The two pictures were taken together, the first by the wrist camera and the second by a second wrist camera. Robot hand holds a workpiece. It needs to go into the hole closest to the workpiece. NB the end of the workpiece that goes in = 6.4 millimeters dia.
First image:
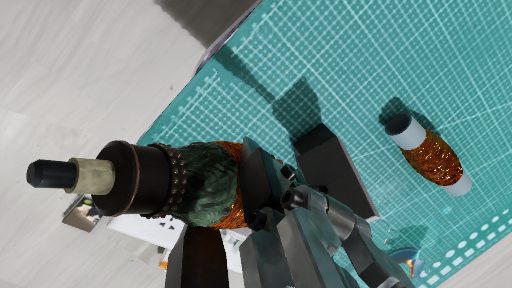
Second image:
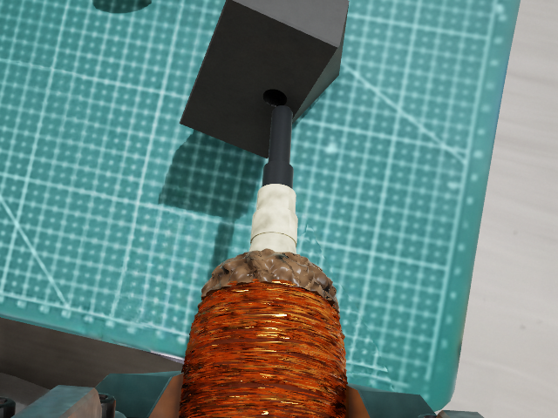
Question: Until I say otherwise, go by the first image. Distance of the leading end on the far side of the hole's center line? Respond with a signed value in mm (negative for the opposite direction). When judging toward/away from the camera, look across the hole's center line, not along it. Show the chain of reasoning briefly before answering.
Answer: The first image: leading end at [315, 189], hole at [322, 189]
The second image: leading end at [282, 111], hole at [274, 98]
Let g be the gap along the axis, d the offset away from the first image's camera, and s the offset downward in the first image
s ≈ 1.6 mm
In the first image it looks 4.1 mm out along the axis: 0.33 g + 0.94 d - 0.01 s = 4.1
In the second image it looks 3.2 mm out along the axis: 0.73 g + 0.56 d - 0.39 s = 3.2
Solving: g = 2.6 mm, d = 3.5 mm
So: 3.5
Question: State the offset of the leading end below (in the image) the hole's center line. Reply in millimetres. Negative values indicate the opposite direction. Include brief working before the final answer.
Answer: Leading end at [315, 189], hole at [322, 189]
Gap along the axis ≈ 2.4 mm
Pushed straight in, it lands at [316, 190]
Its miss has a component of 2.3 px toward the bottom of the picture
Scale that way ≈ 1.46 px/mm
Offset = 2.3 / 1.46 = 1.6 mm
So: 1.6
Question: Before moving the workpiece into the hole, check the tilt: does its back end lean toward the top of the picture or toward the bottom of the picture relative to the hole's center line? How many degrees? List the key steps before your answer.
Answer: Leading end at [315, 189]
50 mm back along its center line: [276, 187]
If it were straight, that would be at [285, 177]
The difference has a component of 12.3 px toward the bottom of the picture
At about 1.82 px/mm, that's 12.3 / 1.82 = 6.8 mm
Its back end leans asin(6.8 / 50) = 8° that way, so its leading end points toward the top of the picture
So: 8° down
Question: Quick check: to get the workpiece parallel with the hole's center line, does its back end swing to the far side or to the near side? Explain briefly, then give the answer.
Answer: Leading end at [315, 189]
50 mm back along its center line: [276, 187]
If it were straight, that would be at [285, 177]
The difference has a component of 4.8 px to the far side
At about 1.63 px/mm, that's 4.8 / 1.63 = 2.9 mm
Its back end leans asin(2.9 / 50) = 3° that way, so its leading end points to the near side
So: Near side
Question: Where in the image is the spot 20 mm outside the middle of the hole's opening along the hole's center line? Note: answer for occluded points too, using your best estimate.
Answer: [312, 185]
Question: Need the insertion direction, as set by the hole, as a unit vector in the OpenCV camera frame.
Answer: [0.49, 0.25, 0.83]
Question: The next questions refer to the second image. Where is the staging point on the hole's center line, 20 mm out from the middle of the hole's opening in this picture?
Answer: [261, 147]
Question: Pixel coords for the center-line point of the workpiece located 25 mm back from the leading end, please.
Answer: [278, 175]
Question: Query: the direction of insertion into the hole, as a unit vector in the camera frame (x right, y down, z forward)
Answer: [0.20, -0.81, 0.55]
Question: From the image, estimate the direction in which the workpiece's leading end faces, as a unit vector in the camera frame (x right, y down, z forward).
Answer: [0.05, -0.83, 0.56]
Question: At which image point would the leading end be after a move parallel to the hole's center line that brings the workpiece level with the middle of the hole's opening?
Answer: [283, 105]
